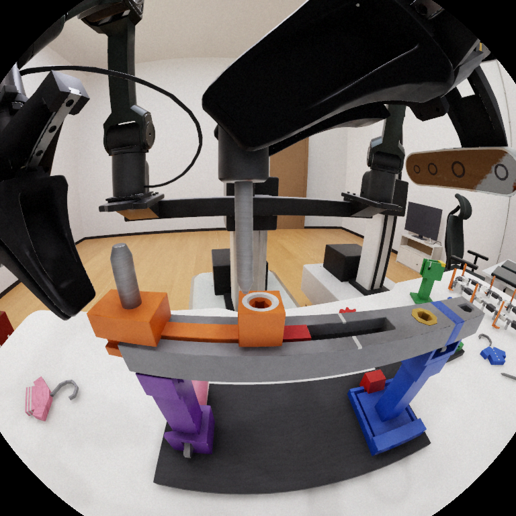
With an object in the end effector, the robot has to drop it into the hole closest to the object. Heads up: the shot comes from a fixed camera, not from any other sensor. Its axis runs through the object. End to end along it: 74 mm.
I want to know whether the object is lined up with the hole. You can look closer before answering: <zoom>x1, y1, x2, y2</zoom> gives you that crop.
<zoom>160, 220, 300, 360</zoom>
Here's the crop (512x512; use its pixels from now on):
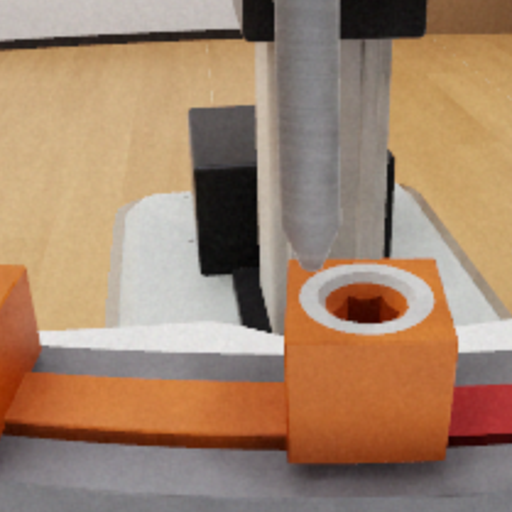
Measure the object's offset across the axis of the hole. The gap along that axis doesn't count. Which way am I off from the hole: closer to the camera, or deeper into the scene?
Closer to the camera.
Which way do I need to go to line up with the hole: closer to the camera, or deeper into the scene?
Deeper into the scene.
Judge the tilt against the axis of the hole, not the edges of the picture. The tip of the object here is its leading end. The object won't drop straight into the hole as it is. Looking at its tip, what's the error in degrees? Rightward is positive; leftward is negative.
+2°
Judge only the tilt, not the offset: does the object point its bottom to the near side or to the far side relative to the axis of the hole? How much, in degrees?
near side, 4 degrees
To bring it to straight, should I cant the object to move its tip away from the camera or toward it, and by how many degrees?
Tip away from the camera, 4°
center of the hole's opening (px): (367, 296)
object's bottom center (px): (312, 268)
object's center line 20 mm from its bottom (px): (307, 75)
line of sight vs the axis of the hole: 58 degrees
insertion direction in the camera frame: [-0.03, 0.94, 0.35]
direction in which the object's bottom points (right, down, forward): [0.00, 0.96, 0.28]
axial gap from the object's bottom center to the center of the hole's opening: 6 mm
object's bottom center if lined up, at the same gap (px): (368, 246)
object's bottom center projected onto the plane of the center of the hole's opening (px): (312, 320)
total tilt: 4 degrees
